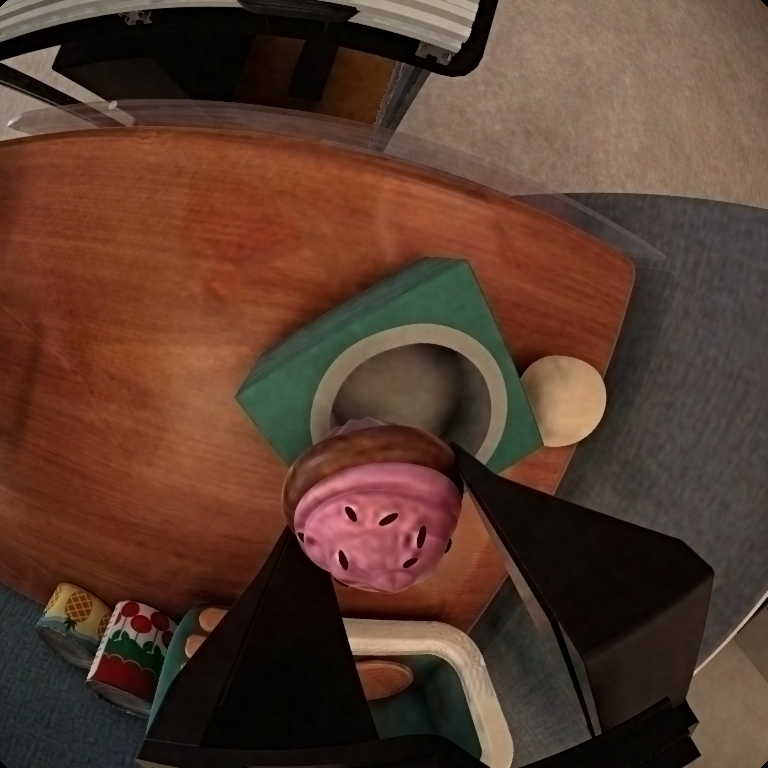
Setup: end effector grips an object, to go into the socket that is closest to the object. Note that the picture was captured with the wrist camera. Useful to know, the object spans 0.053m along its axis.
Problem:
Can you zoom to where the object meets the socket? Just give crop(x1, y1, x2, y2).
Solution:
crop(120, 310, 510, 700)
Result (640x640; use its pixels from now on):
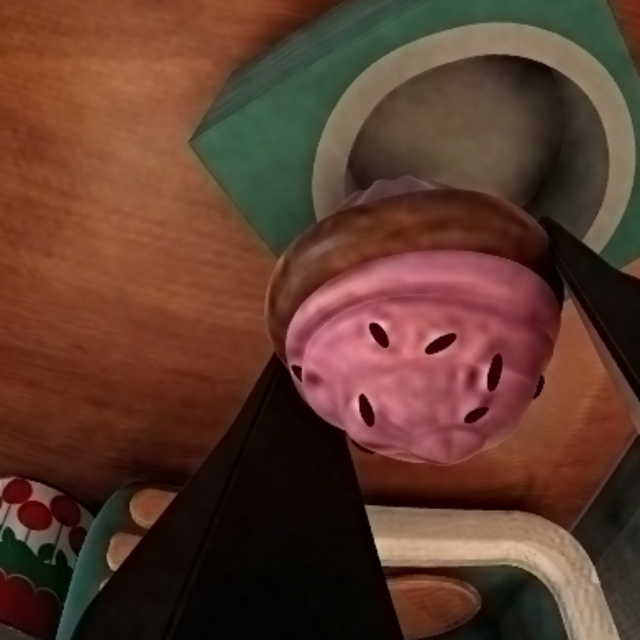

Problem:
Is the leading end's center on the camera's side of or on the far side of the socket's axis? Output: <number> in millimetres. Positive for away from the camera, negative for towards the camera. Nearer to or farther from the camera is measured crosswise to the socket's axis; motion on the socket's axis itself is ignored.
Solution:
0.5

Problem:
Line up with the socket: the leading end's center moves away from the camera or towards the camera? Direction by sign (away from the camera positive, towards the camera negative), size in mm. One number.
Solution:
-0.5

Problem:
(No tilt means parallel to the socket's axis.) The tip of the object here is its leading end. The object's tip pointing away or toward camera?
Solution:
toward

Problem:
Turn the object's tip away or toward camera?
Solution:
away

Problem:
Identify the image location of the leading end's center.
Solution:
[400, 227]

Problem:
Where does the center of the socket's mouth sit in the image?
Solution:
[482, 186]

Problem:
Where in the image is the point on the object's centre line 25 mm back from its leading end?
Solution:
[419, 319]

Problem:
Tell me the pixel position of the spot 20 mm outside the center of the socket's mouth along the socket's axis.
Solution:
[506, 234]

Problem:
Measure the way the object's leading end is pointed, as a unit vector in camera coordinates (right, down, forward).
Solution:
[-0.17, -0.51, 0.85]

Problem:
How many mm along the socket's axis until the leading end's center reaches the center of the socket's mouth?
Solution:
4.5 mm

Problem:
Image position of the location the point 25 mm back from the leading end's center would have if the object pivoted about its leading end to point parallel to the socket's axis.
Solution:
[414, 300]

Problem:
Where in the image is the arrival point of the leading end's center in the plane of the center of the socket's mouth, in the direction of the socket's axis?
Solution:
[398, 216]

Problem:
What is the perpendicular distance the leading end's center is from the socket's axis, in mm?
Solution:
18.7
